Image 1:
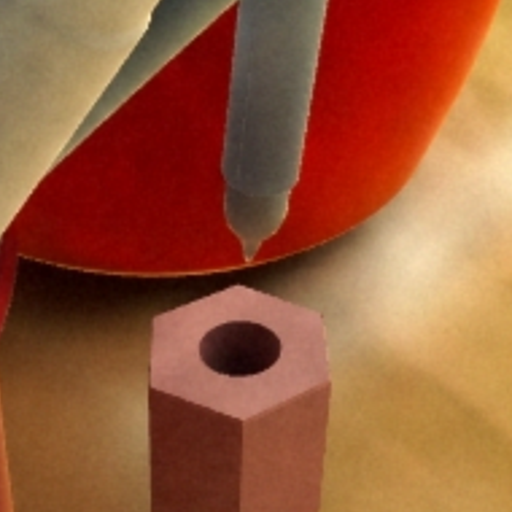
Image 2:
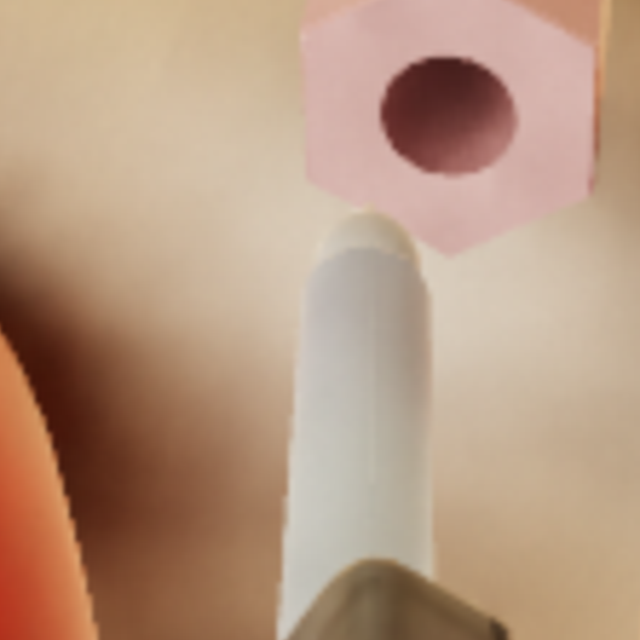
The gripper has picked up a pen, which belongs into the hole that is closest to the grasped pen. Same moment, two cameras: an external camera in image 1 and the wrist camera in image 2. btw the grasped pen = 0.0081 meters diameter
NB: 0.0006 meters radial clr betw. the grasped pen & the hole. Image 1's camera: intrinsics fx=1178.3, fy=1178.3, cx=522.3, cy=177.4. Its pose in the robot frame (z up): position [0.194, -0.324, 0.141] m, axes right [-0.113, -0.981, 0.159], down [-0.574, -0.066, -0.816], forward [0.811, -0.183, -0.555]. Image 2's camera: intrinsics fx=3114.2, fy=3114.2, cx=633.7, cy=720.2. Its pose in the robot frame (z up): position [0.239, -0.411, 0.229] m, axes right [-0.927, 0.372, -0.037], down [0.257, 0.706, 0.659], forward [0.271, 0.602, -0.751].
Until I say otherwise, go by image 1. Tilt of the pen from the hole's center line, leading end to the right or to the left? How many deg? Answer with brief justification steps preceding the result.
Leading end at (248, 260)
30 mm back along its center line: (276, 51)
If it were straight, that would be at (257, 27)
The difference has a component of 19.9 px to the right
At about 10.34 px/mm, that's 19.9 / 10.34 = 1.9 mm
Its tail end leans asin(1.9 / 30) = 4° that way, so its leading end points to the left
Final answer: Left, 4 deg
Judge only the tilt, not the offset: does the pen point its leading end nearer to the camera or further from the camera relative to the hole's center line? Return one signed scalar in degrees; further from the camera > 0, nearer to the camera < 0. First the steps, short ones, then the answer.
If it were straight, the pen would be seen about 51° from end-on
It's seen about 43° from end-on
Its tail end leans 51 - 43 = 8° nearer to the camera, so its leading end points further from the camera
Final answer: 8
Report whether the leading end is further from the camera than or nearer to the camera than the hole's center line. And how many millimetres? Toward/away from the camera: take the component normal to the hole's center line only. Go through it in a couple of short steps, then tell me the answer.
Image 1: leading end at (248, 260), hole at (240, 348)
Image 2: leading end at (369, 207), hole at (448, 116)
Let g be the gap along the axis, d the offset away from image 1's camera, and s the offset to the right in image 1
s ≈ 0.5 mm
In image 1 it looks 9.9 mm out along the axis: 0.73 g + 0.68 d = 9.9
In image 2 it looks -4.2 mm across the axis (right is positive): -0.82 d - 0.57 s = -4.2
Solving: g = 9.1 mm, d = 4.8 mm
Final answer: Further, 4.8 mm
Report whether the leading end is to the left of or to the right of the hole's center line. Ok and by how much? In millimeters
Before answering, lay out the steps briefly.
Leading end at (248, 260), hole at (240, 348)
Gap along the axis ≈ 9.1 mm
Pushed straight in, it lands at (246, 320)
Its miss has a component of 4.7 px to the right
Scale that way ≈ 8.79 px/mm
Offset = 4.7 / 8.79 = 0.5 mm
Final answer: Right, 0.5 mm
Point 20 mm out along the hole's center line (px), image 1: (245, 208)
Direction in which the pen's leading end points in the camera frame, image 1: [-0.24, 0.73, 0.64]
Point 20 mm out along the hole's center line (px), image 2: (422, 280)
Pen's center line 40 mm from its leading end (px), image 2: (359, 520)
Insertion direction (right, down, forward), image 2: [0.04, -0.66, 0.75]
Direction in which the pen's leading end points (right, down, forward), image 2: [-0.06, -0.57, 0.82]
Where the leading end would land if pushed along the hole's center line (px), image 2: (382, 135)
